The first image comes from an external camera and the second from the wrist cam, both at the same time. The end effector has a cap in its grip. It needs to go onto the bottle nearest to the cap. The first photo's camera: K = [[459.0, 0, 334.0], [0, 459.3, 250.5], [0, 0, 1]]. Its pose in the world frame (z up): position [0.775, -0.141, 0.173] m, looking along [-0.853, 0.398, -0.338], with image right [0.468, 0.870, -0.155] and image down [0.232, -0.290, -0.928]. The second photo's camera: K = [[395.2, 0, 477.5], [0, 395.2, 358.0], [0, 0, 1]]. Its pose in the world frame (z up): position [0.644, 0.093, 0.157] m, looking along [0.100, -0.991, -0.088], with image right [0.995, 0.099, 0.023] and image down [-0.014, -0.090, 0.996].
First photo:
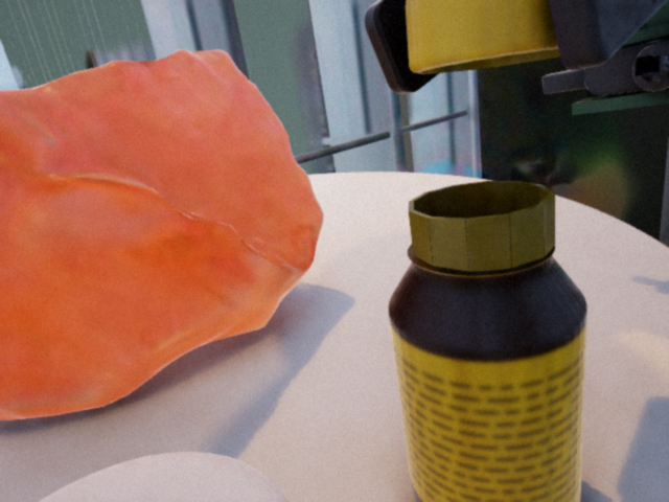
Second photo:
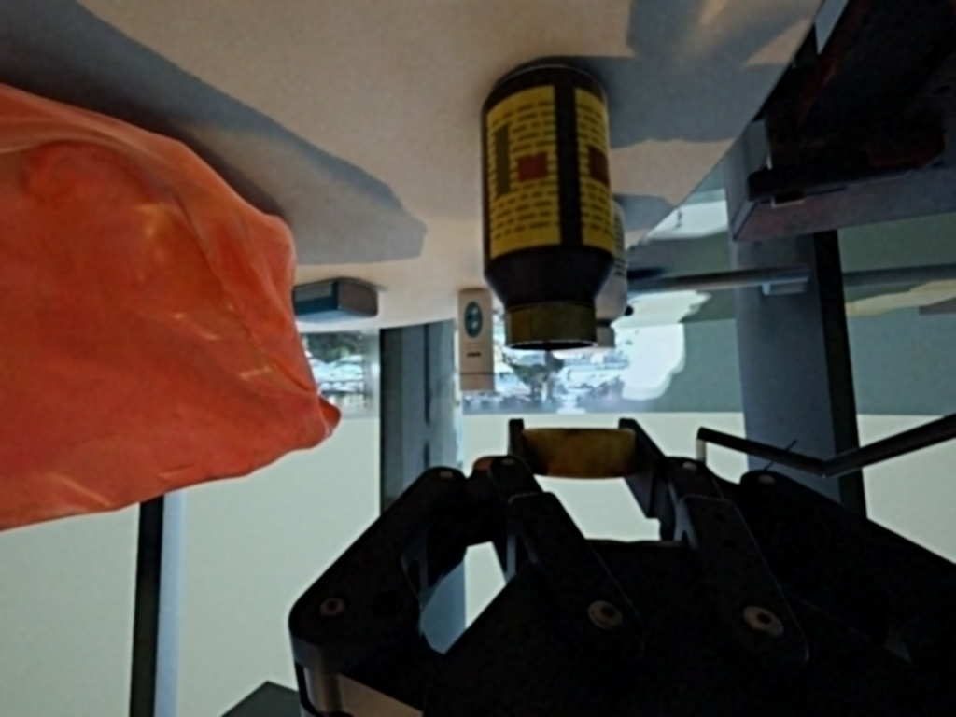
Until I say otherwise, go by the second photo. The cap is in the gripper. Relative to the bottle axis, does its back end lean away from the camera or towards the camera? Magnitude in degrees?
Towards, 4°
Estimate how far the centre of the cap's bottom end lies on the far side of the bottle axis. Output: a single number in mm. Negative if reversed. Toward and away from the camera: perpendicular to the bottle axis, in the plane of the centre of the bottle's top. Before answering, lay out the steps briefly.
The second photo: leading end at [575, 427], bottle at [550, 347]
The first photo: leading end at [505, 62], bottle at [476, 197]
Let g be the gap along the axis, d the offset away from the second photo's camera, and s the offset to the right in the second photo
s ≈ 8.3 mm
In the second photo it looks 31.2 mm out along the axis: 0.99 g + 0.11 d = 31.2
In the first photo it looks 7.5 mm across the axis (right is positive): -0.48 d + 0.88 s = 7.5
Solving: g = 31.6 mm, d = -0.4 mm
Answer: -0.4
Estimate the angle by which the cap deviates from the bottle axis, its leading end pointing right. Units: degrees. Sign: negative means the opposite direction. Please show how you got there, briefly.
Leading end at [575, 427]
10 mm back along its center line: [576, 454]
If it were straight, that would be at [576, 454]
The difference has a component of 0.5 px left
At about 2.72 px/mm, that's 0.5 / 2.72 = 0.2 mm
Its back end leans asin(0.2 / 10) = 1° that way, so its leading end points right
Answer: 1
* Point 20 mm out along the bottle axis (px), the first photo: [472, 117]
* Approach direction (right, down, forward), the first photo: [0.16, 0.93, 0.34]
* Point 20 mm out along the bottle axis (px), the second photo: [552, 398]
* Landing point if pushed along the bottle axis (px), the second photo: [572, 346]
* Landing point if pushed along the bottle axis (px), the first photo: [508, 198]
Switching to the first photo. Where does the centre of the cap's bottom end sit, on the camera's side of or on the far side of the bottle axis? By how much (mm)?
Camera's side, 3.3 mm
